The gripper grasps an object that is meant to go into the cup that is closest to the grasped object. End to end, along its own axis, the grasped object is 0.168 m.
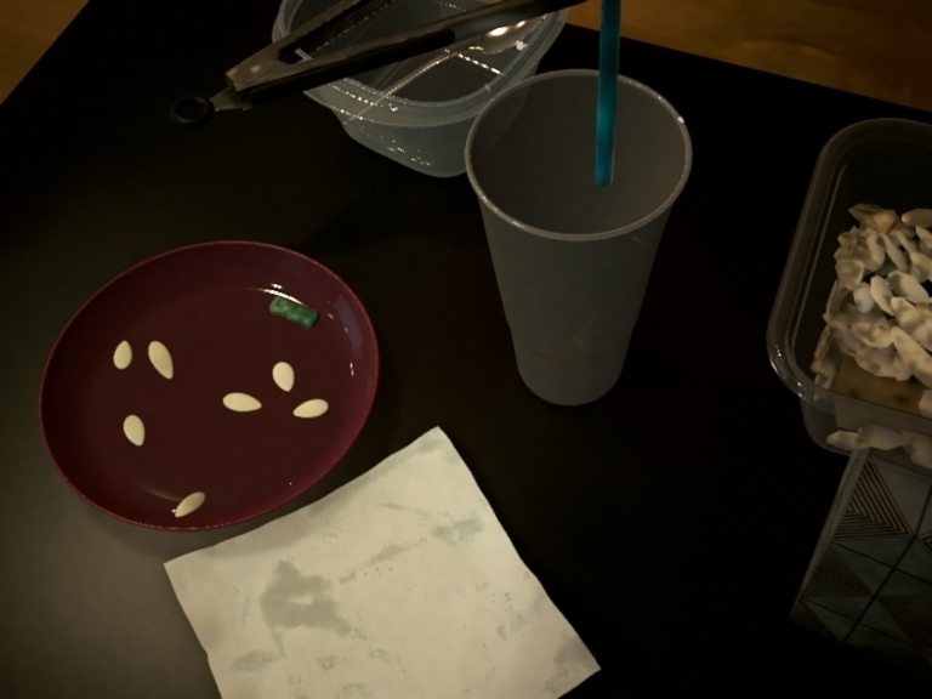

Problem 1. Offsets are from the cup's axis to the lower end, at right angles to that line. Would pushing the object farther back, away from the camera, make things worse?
No

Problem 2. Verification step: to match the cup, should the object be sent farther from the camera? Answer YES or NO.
YES

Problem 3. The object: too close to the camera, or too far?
Too close

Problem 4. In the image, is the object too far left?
No
